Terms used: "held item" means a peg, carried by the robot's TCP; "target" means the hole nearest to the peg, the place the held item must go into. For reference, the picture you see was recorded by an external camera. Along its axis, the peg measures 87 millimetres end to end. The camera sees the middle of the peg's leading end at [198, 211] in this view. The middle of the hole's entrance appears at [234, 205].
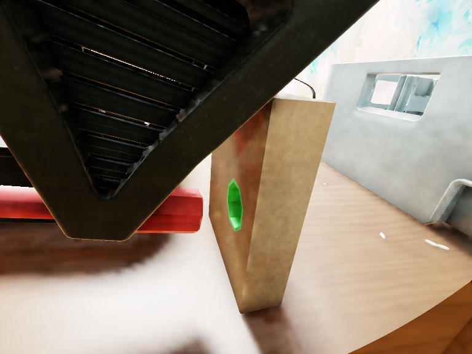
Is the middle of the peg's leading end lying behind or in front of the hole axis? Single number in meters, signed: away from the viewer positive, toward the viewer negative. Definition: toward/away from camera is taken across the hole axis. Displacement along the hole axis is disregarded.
-0.002
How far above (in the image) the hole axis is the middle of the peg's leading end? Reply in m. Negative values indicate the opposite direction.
-0.001
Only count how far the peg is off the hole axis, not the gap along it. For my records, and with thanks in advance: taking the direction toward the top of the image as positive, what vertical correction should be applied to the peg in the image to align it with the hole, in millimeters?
+1 mm
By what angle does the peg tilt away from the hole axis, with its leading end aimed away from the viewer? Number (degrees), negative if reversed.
6
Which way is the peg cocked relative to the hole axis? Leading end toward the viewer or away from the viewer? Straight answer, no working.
Away
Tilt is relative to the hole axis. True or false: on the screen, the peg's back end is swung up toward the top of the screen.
True
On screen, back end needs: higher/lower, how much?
Lower, 8°
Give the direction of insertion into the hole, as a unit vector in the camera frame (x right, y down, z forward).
[0.95, -0.04, 0.30]
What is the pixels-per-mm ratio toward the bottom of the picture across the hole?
2.7
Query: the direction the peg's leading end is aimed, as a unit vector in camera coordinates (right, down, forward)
[0.92, 0.11, 0.38]
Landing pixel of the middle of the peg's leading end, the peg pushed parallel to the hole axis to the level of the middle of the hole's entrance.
[235, 208]
